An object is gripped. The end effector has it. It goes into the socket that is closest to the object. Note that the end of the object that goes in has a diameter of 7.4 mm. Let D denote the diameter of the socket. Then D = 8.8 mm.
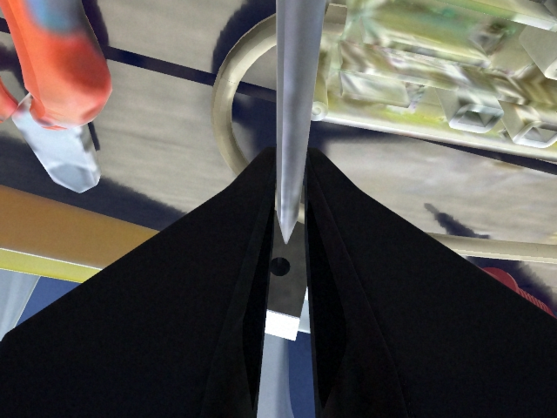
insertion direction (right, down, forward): [-0.02, 0.58, 0.81]
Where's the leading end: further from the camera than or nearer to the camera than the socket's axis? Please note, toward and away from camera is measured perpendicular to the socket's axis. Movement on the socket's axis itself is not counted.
further
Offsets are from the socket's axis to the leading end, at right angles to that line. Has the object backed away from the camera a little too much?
Yes
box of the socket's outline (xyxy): [269, 257, 290, 276]
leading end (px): (286,243)
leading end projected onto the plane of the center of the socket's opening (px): (284,260)
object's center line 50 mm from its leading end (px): (291,150)
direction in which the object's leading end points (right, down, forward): [-0.01, 0.57, 0.82]
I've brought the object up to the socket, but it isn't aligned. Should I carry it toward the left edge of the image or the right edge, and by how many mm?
The left edge, 1.9 mm
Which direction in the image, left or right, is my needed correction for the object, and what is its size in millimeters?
Left, 1.9 mm
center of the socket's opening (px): (279,266)
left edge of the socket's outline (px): (269,265)
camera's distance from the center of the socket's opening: 14.2 cm
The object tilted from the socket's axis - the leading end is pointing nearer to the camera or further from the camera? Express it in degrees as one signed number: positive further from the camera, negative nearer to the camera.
1
